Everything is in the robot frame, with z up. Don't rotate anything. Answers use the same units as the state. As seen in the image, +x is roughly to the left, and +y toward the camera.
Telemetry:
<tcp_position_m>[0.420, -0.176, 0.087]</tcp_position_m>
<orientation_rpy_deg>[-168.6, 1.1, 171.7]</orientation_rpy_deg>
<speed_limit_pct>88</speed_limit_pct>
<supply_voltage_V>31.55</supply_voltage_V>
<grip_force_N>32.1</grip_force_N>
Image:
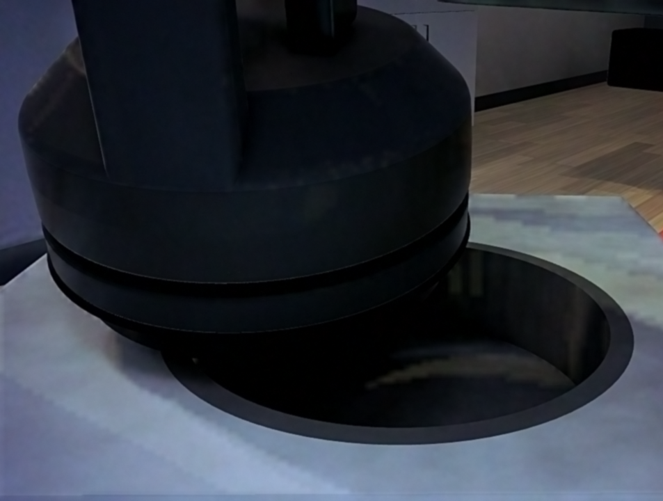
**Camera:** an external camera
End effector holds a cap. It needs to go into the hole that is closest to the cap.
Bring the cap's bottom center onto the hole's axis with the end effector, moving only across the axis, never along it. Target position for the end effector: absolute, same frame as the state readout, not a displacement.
[0.394, -0.167, 0.087]
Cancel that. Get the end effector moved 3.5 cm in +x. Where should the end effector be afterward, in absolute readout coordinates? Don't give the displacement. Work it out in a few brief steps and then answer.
Now at [0.420, -0.176, 0.087]
Move by [0.035, 0.000, 0.000]
x: 0.420 + 0.035 = 0.455
y: -0.176 + 0.000 = -0.176
z: 0.087 + 0.000 = 0.087
Final answer: [0.455, -0.176, 0.087]
